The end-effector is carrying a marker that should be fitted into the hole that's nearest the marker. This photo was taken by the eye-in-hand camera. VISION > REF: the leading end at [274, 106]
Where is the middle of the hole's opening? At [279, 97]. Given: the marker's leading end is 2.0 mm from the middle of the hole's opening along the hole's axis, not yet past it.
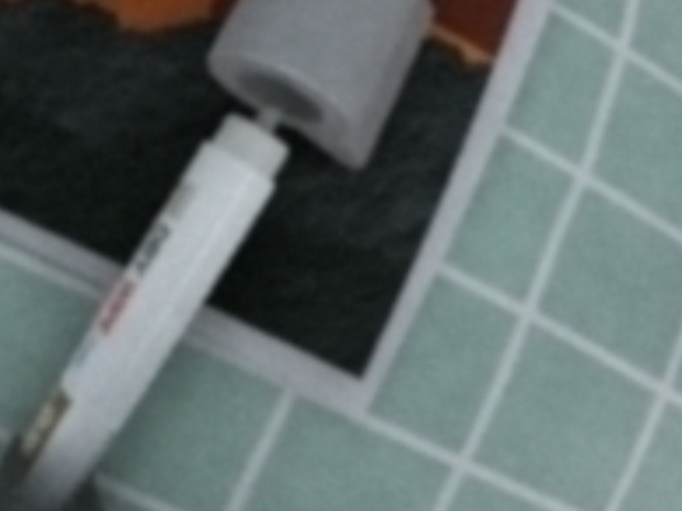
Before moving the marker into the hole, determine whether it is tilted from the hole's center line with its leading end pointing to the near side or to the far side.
near side
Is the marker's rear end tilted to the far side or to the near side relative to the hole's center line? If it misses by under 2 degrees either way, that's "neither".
far side
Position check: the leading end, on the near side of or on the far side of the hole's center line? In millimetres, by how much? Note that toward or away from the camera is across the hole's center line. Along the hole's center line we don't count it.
Unclear from this view: somewhere between 8.0 mm to the near side and 2.0 mm to the far side. I'd look again from closer, or from another side.
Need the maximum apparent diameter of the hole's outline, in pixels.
99 px
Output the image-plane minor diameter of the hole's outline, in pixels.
28 px
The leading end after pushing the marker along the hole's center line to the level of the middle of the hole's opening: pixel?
[279, 98]
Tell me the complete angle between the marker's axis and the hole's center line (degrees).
10 degrees
